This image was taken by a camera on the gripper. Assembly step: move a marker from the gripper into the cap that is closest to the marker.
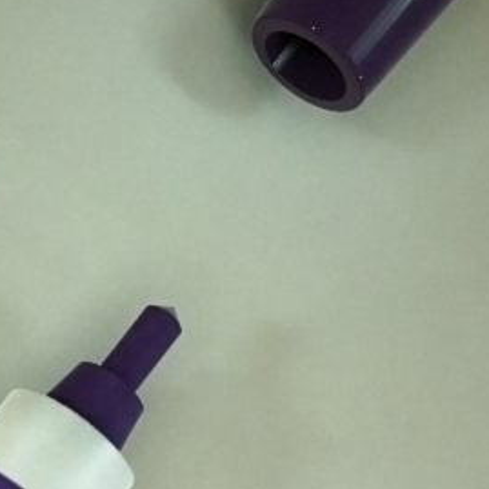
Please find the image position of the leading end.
(173, 306)
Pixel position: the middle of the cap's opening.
(304, 66)
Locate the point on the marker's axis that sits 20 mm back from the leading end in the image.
(67, 443)
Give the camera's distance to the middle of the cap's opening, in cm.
13.8 cm
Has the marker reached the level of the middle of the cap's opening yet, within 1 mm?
no
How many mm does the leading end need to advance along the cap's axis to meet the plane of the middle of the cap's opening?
31 mm
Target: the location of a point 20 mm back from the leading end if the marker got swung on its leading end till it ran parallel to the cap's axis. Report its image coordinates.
(64, 448)
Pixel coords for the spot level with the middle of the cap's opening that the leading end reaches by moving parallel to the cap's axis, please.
(354, 73)
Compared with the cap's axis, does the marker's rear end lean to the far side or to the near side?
near side
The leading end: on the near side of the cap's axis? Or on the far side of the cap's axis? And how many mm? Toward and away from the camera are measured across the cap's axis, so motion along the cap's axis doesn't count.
near side, 6 mm
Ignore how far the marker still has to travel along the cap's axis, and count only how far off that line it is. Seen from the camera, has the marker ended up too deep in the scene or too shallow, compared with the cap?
Too shallow
